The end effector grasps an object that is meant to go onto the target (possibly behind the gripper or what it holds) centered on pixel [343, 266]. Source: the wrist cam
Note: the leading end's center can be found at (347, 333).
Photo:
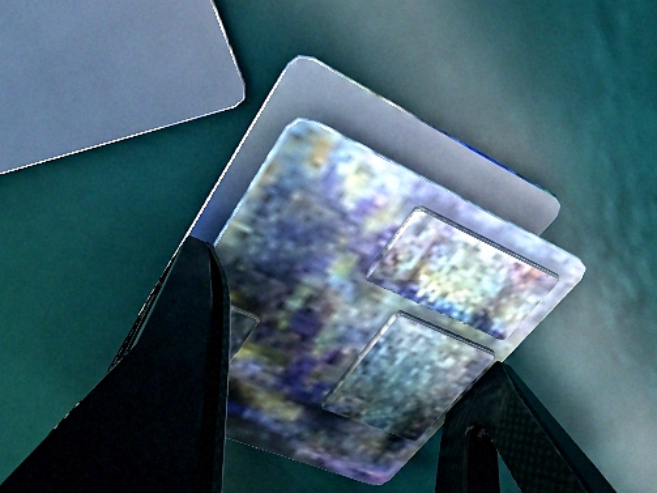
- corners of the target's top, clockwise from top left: (293, 46), (571, 201), (377, 420), (131, 327)
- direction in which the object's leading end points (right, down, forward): [-0.08, -0.50, 0.86]
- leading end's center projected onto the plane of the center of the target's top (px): (342, 284)
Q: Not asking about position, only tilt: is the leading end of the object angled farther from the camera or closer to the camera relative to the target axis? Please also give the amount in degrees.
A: 0 degrees
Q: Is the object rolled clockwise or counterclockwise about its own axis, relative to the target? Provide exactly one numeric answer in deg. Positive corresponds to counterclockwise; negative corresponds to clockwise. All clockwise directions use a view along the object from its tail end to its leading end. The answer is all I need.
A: 0
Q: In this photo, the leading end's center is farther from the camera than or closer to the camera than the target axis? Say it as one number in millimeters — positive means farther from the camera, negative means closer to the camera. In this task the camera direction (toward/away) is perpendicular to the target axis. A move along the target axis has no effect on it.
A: 4.2
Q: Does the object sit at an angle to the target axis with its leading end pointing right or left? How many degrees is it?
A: 1 degree left
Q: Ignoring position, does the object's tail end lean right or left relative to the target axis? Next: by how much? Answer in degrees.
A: 1 degree right
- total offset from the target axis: 4.2 mm
